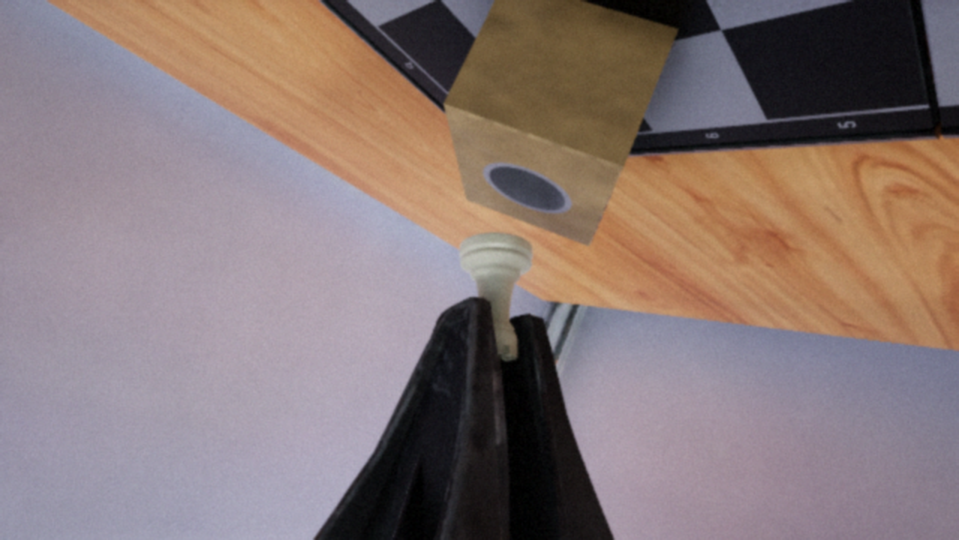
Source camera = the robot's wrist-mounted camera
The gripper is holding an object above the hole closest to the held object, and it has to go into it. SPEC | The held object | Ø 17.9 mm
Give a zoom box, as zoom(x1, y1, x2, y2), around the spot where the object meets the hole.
zoom(410, 60, 680, 330)
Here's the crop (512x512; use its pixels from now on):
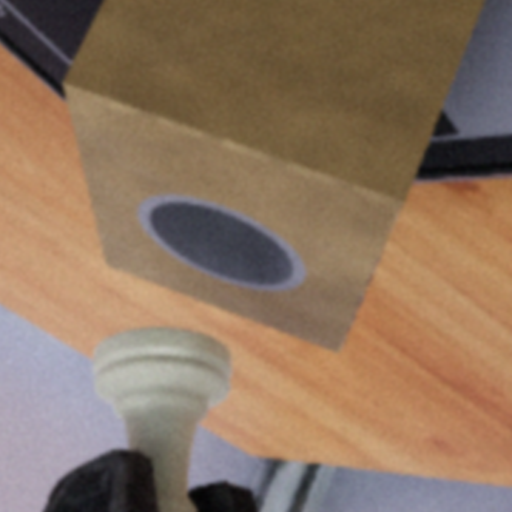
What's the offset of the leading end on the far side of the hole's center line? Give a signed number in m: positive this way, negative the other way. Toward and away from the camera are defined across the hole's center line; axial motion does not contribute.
-0.006
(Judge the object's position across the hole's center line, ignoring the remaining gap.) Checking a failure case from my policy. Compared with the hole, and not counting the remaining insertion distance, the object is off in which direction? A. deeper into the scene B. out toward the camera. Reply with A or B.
B
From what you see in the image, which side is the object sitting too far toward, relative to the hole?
The left
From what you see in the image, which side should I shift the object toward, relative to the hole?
The right
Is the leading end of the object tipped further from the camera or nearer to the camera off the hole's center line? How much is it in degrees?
further, 8.6°
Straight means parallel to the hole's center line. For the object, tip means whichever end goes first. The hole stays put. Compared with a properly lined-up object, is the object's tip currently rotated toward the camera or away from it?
The tip is rotated 8.6° away from the camera.
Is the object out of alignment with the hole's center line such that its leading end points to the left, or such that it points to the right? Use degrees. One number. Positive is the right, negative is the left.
-20.3
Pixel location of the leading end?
(162, 354)
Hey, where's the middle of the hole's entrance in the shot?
(220, 245)
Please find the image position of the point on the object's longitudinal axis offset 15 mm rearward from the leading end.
(159, 465)
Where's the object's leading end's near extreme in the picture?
(170, 326)
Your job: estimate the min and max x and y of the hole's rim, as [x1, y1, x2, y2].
[149, 202, 293, 284]
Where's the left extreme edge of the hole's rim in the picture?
(149, 214)
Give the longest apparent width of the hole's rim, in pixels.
154 px
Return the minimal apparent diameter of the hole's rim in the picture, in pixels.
59 px
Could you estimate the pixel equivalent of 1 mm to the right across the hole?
7.2
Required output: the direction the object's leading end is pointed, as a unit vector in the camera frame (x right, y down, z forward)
[0.04, -0.94, 0.34]
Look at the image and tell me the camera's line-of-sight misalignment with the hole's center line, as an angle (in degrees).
67.9°
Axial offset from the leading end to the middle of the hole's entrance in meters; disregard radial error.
0.019 m
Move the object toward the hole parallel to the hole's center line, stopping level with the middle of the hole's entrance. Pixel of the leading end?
(218, 227)
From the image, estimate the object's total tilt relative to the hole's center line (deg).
21.9°
